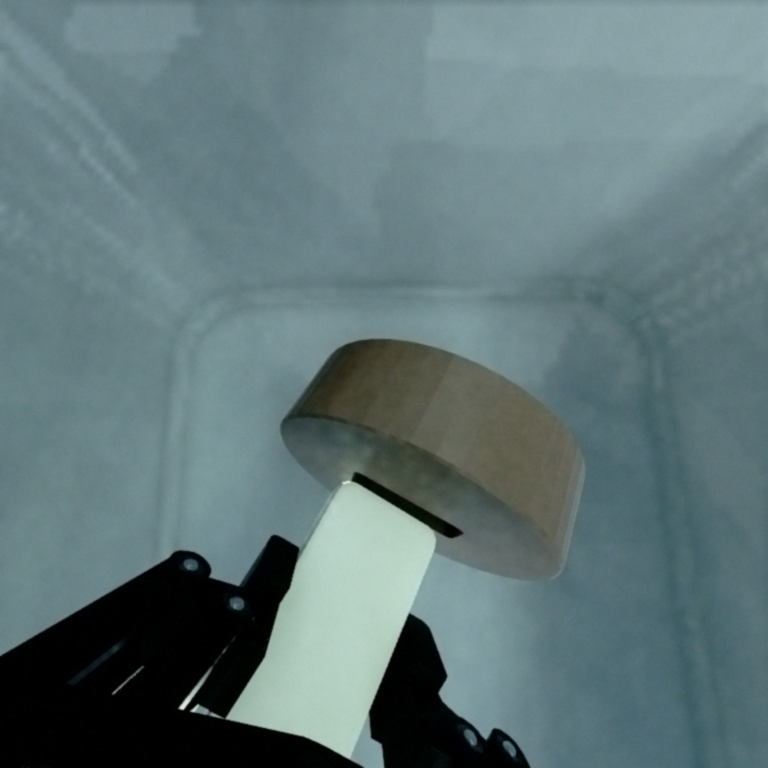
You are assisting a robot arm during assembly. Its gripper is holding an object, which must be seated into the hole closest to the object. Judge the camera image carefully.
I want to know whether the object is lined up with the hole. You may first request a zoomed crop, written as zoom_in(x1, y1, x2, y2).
zoom_in(160, 328, 600, 768)
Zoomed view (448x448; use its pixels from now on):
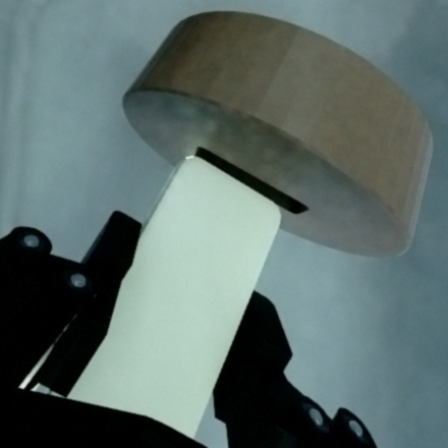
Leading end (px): [232, 181]
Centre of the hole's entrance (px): [248, 181]
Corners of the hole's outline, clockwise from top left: [197, 144], [312, 209], [295, 215], [193, 157]
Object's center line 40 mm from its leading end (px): [151, 345]
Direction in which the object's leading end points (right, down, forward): [0.45, -0.76, 0.47]
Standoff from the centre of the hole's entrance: 0.8 mm
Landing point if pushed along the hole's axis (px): [233, 178]
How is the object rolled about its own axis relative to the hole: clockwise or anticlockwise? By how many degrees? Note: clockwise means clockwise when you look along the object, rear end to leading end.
Clockwise, 8°
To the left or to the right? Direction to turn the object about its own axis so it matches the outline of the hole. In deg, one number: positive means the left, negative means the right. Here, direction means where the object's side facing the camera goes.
8
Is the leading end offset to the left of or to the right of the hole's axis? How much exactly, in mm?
Left, 3.8 mm
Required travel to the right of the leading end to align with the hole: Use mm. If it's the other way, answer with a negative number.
3.8
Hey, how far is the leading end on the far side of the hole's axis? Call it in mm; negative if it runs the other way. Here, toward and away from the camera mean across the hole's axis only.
4.9
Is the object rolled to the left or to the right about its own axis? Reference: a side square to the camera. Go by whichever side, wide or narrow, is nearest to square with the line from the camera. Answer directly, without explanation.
Right
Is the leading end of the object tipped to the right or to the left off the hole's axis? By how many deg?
0°
